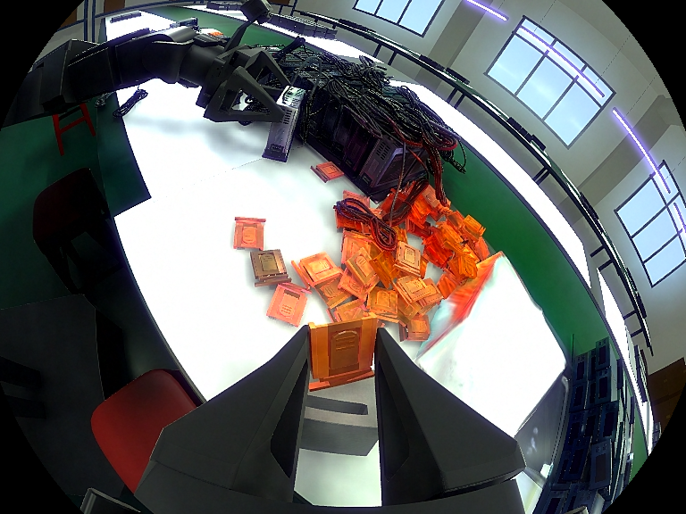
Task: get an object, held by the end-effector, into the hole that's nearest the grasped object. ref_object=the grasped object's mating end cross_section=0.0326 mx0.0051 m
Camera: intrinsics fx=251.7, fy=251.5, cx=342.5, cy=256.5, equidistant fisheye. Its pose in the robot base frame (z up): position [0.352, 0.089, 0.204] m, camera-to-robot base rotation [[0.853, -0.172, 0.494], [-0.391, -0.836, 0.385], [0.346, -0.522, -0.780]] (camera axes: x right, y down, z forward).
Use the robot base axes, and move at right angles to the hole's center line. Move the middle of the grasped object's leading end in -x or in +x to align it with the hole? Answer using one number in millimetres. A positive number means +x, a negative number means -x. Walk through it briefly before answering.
Move right ≈ 0.6 mm, along [0.67, -0.68, 0.29]
Move away from the camera ≈ -2.2 mm, along [0.71, 0.47, -0.53]
x: 0.6 × 0.67 + -2.2 × 0.71 = -1.2 mm
So: -1.2
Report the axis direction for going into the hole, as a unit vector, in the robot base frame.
[-0.23, -0.57, -0.79]
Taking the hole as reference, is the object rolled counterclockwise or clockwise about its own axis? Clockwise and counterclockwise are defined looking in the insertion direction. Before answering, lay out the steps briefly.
Across its leading end, its midline runs from (308, 389) to (372, 374)
Matched to the hole, that would run from (307, 380) to (375, 381)
So it's rolled about 20° counterclockwise
So: Counterclockwise
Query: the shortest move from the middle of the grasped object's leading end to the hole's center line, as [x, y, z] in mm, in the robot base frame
[-1.1, -1.4, 1.4]
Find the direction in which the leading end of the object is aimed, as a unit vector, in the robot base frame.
[-0.03, -0.67, -0.74]
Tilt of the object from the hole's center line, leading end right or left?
Right
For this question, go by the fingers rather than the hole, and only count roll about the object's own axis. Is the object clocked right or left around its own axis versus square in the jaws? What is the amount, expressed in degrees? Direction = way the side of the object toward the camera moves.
Right, 21°
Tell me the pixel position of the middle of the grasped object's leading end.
(341, 382)
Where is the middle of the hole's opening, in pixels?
(334, 405)
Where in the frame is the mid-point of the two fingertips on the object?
(343, 337)
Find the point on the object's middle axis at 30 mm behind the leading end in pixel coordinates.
(343, 332)
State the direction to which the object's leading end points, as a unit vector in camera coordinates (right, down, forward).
[-0.02, 0.95, 0.30]
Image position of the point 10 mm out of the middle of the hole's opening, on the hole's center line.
(338, 393)
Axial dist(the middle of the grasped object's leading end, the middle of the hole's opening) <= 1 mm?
No
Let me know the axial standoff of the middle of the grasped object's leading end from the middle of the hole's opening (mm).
16.4 mm
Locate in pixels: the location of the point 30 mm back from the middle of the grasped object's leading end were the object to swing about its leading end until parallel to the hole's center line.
(359, 333)
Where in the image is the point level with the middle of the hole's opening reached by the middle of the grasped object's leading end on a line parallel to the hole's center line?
(334, 402)
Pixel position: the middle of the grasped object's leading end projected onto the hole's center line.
(342, 385)
